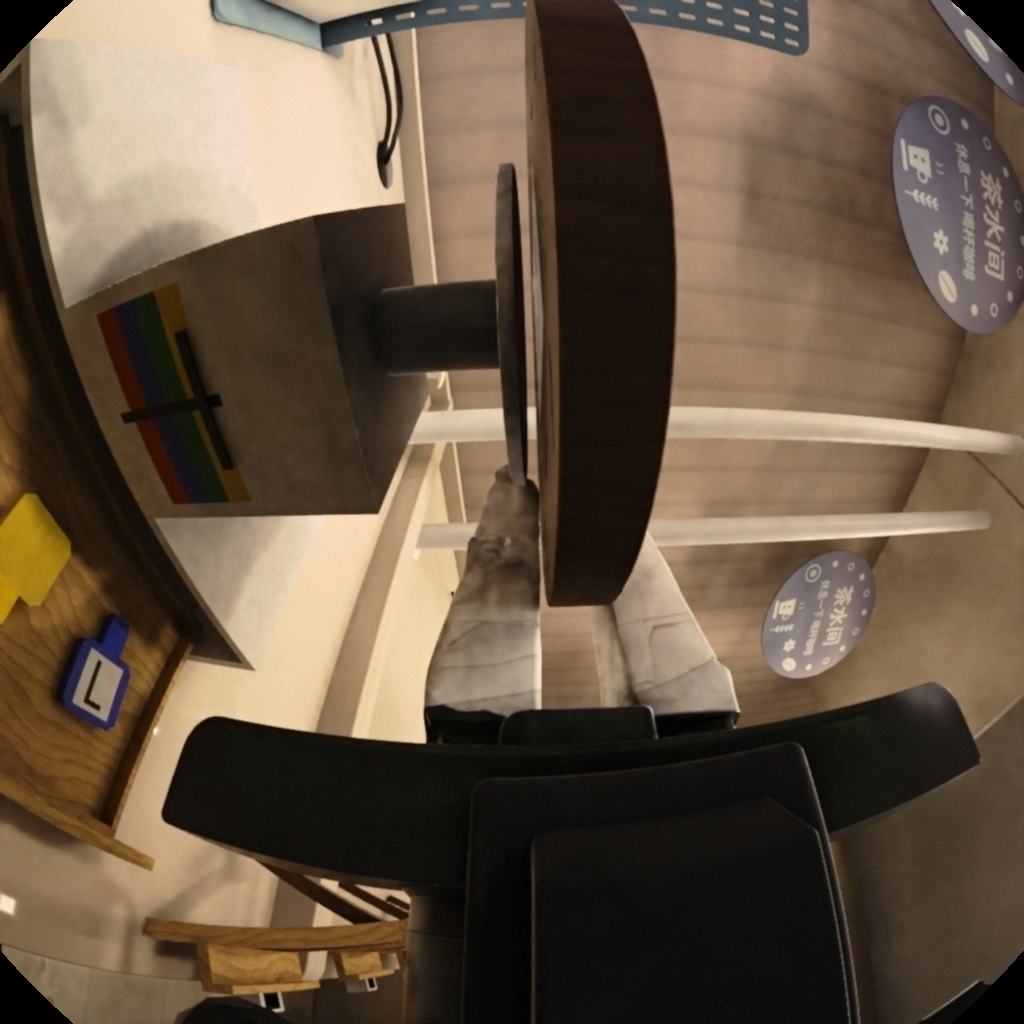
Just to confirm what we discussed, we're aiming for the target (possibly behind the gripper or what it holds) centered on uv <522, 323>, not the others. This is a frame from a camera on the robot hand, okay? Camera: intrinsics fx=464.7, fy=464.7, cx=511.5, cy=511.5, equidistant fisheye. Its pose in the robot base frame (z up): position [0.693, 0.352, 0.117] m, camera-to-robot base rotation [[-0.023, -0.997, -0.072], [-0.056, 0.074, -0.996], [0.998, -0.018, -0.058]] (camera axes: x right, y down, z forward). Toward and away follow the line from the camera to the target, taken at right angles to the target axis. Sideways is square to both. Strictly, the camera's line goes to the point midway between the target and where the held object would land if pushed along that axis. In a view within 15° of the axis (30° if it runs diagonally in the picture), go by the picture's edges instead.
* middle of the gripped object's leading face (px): [536, 298]
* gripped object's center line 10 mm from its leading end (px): [580, 298]
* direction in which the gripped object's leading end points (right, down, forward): [-1.00, 0.02, 0.04]
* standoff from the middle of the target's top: 0.36 cm
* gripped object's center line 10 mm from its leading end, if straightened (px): [580, 298]
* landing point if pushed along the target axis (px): [521, 299]
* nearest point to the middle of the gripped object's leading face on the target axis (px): [537, 323]

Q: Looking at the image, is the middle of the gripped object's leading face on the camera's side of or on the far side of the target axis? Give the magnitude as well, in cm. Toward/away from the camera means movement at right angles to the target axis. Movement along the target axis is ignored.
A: Hard to tell from this view: probably between 2.50 cm to the camera's side and 0.30 cm to the far side. I'd look again from closer, or from another side.

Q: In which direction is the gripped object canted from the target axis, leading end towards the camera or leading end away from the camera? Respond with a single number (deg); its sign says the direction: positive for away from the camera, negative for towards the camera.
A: -1

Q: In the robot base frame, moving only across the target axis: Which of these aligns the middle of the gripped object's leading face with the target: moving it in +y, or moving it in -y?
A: -y

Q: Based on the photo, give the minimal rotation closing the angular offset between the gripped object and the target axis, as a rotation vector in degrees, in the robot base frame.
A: [-1, 0, 0]

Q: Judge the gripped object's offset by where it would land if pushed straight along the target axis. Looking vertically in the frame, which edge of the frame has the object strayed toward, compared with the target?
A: The top edge

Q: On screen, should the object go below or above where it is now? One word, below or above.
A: below

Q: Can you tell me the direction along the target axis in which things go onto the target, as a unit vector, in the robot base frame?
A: [0.00, 0.00, -1.00]
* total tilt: 1°
